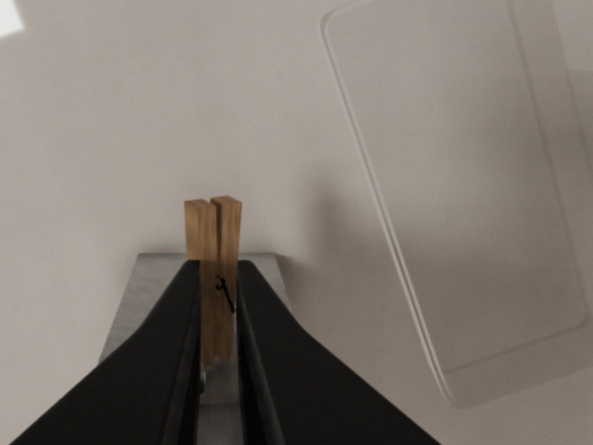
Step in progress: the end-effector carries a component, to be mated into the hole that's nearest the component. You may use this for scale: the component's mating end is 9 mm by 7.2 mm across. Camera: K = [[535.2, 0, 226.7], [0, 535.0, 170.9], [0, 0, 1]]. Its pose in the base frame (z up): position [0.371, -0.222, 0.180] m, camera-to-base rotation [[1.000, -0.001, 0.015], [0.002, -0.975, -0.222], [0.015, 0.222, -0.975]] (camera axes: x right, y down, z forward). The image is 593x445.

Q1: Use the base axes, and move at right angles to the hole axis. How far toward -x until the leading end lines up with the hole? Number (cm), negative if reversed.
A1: 0.61
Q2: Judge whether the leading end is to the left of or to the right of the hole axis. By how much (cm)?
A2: 0.64 cm right
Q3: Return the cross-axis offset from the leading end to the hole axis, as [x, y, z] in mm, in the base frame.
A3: [-6.1, 0.0, 6.2]
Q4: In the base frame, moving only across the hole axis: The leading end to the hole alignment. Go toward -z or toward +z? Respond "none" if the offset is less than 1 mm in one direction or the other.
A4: +z
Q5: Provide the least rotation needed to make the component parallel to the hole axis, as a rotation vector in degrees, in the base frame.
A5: [0, 0, 1]
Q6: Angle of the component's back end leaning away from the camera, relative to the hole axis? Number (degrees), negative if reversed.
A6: 0
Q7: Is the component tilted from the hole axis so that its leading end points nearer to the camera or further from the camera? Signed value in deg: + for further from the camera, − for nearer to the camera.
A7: 0
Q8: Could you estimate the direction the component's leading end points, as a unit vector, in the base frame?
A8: [-0.02, -1.00, 0.01]
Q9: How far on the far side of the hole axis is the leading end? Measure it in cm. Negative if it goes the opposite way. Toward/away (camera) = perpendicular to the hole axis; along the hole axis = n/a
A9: 0.59
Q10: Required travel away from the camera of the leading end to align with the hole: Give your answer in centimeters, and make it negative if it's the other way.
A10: -0.59
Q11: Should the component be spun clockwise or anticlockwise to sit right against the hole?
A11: clockwise
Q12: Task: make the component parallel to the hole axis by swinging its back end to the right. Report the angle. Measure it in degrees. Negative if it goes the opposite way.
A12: -1
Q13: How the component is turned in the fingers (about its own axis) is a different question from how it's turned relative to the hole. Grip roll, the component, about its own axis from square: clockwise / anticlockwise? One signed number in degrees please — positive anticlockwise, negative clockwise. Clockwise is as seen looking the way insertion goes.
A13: 28
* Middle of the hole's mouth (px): [182, 382]
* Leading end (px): [210, 356]
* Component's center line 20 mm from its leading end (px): [212, 274]
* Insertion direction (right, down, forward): [0.00, 0.98, 0.22]
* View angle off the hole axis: 56 degrees
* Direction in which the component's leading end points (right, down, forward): [-0.02, 0.98, 0.21]
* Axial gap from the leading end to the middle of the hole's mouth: 0.25 cm
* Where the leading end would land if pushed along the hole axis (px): [210, 366]
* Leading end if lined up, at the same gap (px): [182, 372]
